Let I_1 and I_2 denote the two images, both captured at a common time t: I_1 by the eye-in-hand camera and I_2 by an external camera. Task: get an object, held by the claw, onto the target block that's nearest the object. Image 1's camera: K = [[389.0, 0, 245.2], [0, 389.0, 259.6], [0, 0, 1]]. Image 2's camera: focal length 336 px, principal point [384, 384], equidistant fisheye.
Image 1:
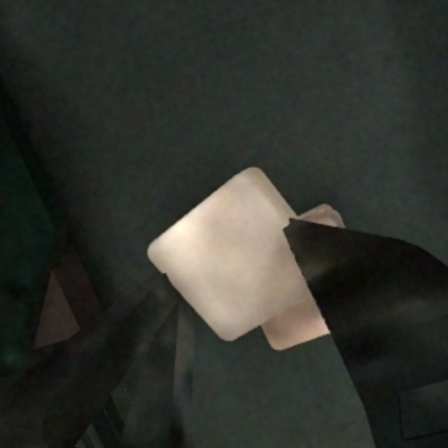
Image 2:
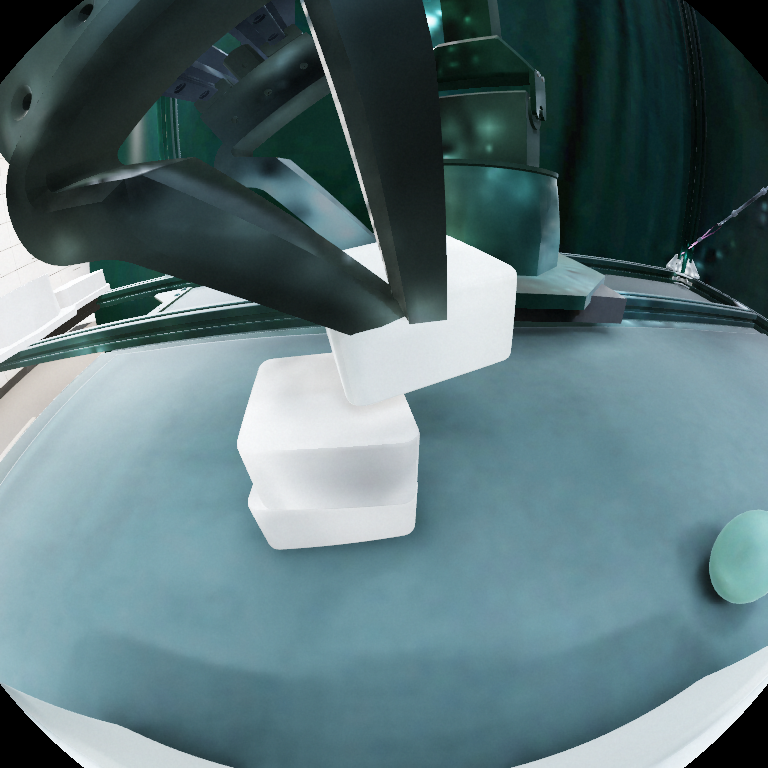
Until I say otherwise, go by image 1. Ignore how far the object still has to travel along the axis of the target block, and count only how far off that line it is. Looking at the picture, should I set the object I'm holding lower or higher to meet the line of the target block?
lower

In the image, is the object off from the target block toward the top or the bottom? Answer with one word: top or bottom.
top

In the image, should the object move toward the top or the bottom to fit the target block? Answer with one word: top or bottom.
bottom

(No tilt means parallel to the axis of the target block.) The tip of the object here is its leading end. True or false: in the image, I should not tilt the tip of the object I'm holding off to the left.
True

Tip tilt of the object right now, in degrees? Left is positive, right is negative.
+7°

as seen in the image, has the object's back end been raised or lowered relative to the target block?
it's been lowered.

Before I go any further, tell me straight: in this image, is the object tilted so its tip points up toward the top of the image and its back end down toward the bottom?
Yes

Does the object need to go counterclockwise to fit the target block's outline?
No

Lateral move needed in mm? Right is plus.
18 mm

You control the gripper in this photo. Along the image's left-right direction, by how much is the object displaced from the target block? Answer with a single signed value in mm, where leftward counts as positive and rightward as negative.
+18 mm

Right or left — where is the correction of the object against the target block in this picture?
Right

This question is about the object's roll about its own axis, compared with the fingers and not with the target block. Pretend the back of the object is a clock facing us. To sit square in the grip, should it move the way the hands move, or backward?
It should move the way the hands move, 16°.

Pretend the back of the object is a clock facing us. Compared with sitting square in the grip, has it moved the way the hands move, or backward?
It has moved backward, 16°.
